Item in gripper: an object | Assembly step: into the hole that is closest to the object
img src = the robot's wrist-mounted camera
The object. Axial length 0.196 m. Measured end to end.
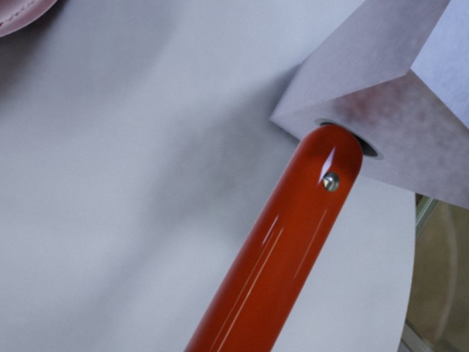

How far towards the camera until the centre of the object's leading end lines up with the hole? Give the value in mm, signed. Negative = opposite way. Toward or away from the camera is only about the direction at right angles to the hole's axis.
-16
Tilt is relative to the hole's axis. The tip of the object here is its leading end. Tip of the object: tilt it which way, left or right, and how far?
3° to the right
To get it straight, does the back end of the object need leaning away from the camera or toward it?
Away from the camera
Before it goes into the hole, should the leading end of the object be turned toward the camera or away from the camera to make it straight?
toward
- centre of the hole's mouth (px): [348, 140]
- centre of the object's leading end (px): [342, 133]
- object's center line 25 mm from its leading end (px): [301, 209]
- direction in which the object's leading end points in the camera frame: [0.49, -0.83, 0.27]
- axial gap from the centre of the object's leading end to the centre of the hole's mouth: 3 mm
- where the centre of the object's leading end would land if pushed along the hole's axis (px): [348, 123]
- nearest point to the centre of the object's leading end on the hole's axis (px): [343, 147]
